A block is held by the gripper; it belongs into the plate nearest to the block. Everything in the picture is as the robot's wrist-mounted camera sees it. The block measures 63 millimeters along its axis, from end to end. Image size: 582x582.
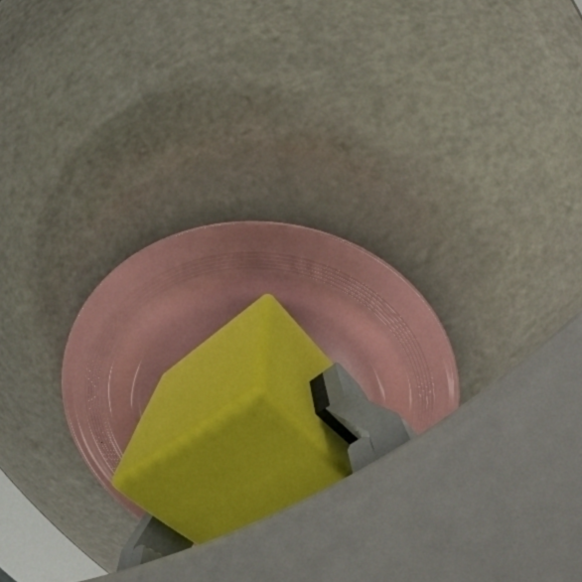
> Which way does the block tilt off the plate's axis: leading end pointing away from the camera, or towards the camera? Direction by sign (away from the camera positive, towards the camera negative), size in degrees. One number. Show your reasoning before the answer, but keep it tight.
Leading end at (261, 385)
50 mm back along its center line: (253, 475)
If it were straight, that would be at (252, 467)
The difference has a component of 8.2 px away from the camera
At about 2.35 px/mm, that's 8.2 / 2.35 = 3.5 mm
Its back end leans asin(3.5 / 50) = 4° that way, so its leading end points towards the camera
So: -4

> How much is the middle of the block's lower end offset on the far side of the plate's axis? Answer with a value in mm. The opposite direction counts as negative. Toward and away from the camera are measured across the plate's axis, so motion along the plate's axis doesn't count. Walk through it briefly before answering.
Leading end at (261, 385), plate at (255, 439)
Gap along the axis ≈ 7.4 mm
Pushed straight in, it lands at (262, 377)
Its miss has a component of 62.4 px towards the camera
Scale that way ≈ 1.83 px/mm
Offset = 62.4 / 1.83 = 34.1 mm
So: -34.1

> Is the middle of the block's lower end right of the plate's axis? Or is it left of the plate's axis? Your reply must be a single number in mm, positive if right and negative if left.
0.1

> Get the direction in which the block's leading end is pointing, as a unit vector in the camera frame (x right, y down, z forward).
[0.02, -0.36, 0.93]

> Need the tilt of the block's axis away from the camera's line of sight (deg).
34°

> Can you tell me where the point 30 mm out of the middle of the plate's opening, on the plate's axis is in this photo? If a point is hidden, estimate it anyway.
(250, 483)
